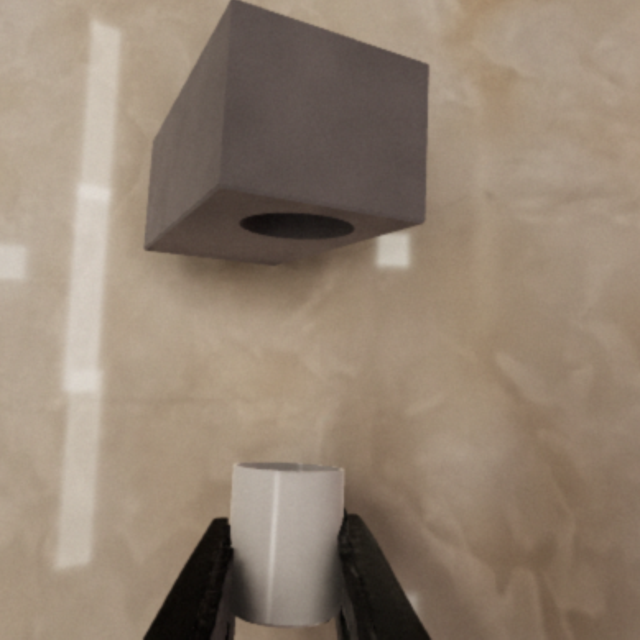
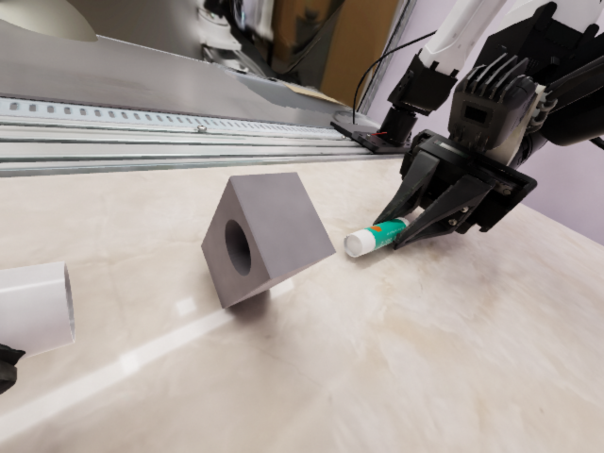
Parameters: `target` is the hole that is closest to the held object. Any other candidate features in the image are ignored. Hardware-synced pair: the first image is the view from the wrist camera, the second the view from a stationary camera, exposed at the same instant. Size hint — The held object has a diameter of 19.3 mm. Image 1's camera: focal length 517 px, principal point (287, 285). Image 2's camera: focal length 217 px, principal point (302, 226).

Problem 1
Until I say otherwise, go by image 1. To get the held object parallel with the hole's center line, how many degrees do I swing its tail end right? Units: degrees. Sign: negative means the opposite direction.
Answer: -1

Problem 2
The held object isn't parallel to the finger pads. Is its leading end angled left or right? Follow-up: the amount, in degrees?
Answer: 3 deg right

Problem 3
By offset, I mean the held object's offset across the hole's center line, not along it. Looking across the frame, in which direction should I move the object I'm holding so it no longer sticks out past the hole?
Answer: To the left.

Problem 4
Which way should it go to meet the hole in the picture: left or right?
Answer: Left

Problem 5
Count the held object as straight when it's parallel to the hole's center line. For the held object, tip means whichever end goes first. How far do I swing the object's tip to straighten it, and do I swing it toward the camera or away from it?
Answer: 9°, toward the camera
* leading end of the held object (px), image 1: (288, 466)
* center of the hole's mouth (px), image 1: (296, 227)
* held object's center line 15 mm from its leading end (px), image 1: (284, 560)
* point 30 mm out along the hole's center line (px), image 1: (288, 395)
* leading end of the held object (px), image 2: (69, 301)
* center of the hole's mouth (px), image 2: (236, 248)
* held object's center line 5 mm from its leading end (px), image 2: (37, 308)
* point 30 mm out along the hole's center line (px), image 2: (132, 276)
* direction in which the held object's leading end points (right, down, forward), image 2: [0.70, -0.09, 0.71]
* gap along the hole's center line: 42.5 mm
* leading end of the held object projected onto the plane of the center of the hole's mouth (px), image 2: (237, 252)
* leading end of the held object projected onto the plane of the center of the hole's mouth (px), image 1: (300, 229)

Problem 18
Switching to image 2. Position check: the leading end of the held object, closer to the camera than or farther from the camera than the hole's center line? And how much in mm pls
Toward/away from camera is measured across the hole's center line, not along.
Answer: 0.7 mm farther

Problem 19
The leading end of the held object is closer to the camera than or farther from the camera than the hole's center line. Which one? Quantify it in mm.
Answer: 0.7 mm farther
